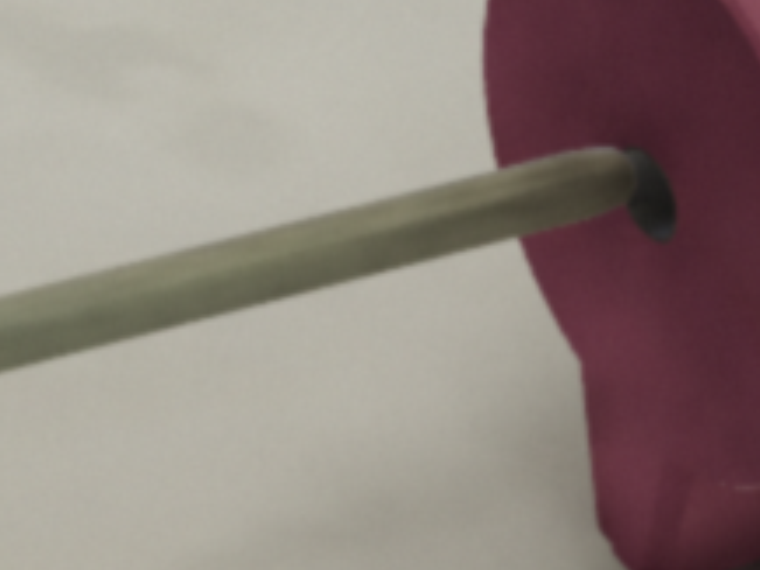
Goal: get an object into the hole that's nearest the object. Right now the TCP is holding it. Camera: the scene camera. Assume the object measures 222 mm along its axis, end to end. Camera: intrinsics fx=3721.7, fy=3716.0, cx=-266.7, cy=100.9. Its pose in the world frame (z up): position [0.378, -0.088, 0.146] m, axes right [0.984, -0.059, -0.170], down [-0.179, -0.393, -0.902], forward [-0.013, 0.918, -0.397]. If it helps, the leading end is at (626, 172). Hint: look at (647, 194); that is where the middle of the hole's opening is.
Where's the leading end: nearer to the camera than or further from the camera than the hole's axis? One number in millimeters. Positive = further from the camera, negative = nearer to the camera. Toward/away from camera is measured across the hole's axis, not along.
0.2
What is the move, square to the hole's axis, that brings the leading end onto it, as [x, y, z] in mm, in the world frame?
[0.3, -1.0, -1.5]
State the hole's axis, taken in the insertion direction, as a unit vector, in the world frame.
[0.95, 0.30, 0.00]
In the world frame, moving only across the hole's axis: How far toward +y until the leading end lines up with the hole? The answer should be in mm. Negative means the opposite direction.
-1.0
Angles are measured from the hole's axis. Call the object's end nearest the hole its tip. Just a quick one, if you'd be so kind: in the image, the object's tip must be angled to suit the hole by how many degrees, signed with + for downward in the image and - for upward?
-4°
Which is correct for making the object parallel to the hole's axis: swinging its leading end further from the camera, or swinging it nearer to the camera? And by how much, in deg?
further, 3°
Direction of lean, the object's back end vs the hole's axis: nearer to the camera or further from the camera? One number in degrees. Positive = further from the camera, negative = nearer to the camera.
3
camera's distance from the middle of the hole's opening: 25.1 cm
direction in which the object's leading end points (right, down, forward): [0.95, -0.23, 0.20]
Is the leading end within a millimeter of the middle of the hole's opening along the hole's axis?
yes
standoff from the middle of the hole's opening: 0.8 mm
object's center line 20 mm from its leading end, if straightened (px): (359, 264)
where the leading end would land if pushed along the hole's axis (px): (636, 169)
